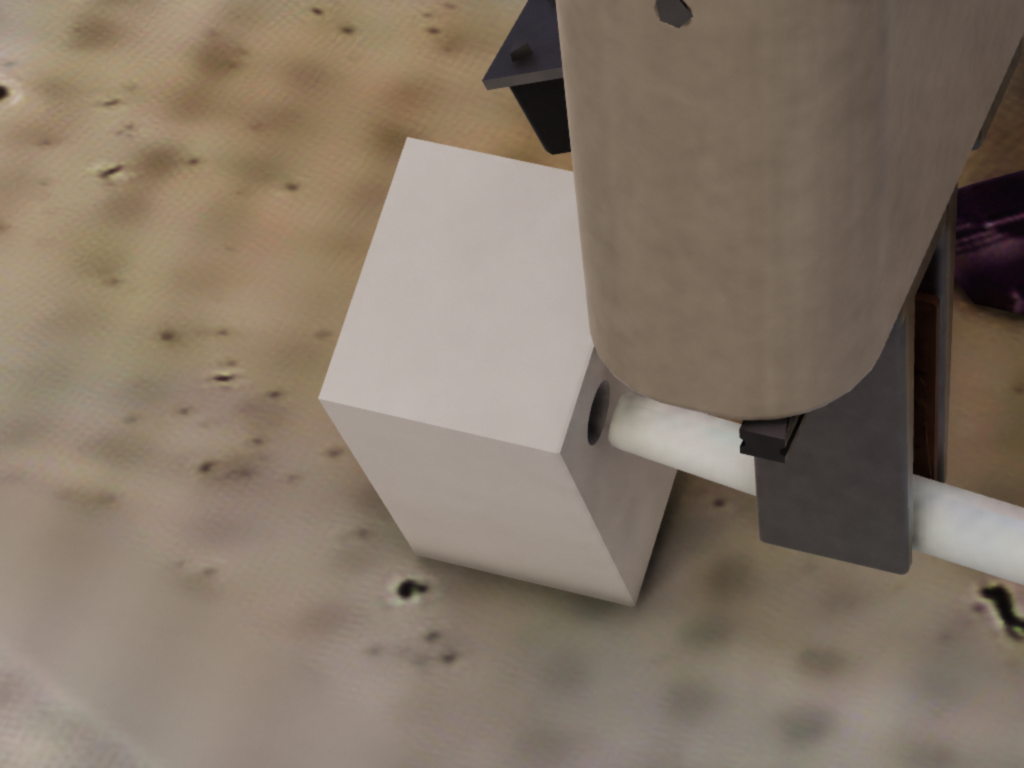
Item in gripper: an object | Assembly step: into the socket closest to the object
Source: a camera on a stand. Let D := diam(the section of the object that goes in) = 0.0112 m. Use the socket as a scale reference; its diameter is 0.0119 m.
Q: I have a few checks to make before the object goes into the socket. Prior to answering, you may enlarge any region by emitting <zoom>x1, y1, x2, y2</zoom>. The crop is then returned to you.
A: <zoom>570, 320, 790, 540</zoom>
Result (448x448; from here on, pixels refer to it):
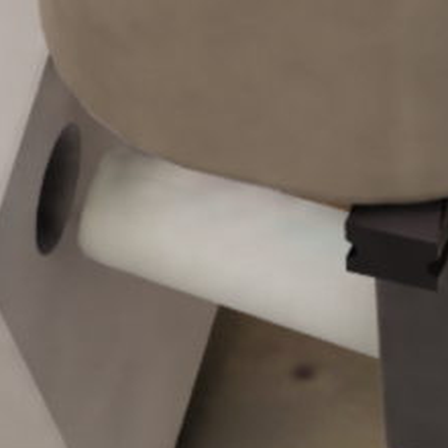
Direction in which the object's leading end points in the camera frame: [-0.94, -0.29, 0.19]
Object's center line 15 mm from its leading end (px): (255, 249)
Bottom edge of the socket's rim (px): (43, 256)
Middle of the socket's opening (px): (58, 188)
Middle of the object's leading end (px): (91, 198)
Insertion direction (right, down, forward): [-0.94, -0.21, 0.28]

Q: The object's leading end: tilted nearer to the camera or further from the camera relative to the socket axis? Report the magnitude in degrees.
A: Nearer, 5 deg

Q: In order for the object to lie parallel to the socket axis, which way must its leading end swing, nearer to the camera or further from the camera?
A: Further

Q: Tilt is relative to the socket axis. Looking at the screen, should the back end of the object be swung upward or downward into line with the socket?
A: upward

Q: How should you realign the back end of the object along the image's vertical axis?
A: Tilt it up
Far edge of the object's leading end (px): (100, 200)
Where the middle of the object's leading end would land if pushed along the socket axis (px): (62, 192)
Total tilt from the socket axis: 7 deg
